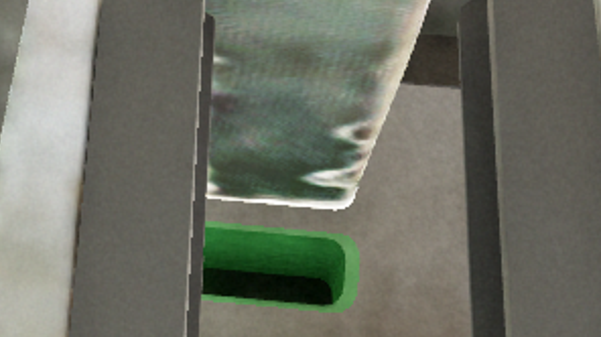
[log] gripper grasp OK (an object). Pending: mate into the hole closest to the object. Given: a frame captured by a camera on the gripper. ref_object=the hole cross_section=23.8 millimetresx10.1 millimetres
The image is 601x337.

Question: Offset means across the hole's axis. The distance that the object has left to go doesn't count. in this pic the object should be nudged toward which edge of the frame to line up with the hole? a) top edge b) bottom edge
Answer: b
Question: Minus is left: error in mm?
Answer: 1 mm
